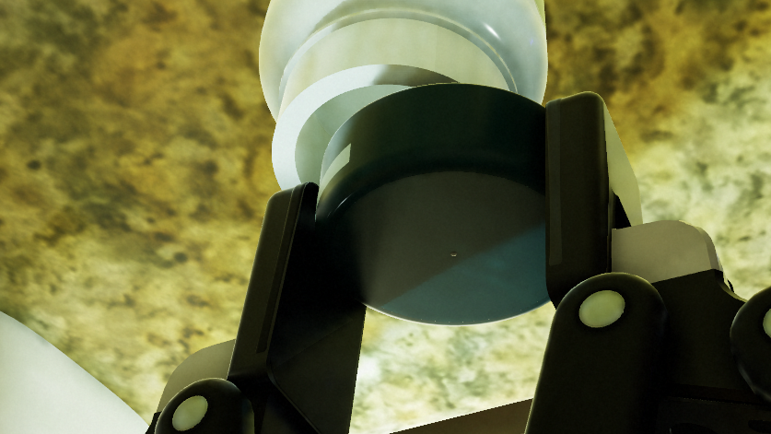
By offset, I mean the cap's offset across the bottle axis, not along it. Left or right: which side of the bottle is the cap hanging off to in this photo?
right

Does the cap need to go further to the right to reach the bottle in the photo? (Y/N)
N

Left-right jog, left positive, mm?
9.5 mm

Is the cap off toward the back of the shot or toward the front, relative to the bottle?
Toward the front

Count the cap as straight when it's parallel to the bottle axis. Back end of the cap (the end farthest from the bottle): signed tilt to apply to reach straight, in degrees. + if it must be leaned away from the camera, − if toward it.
-7.6°
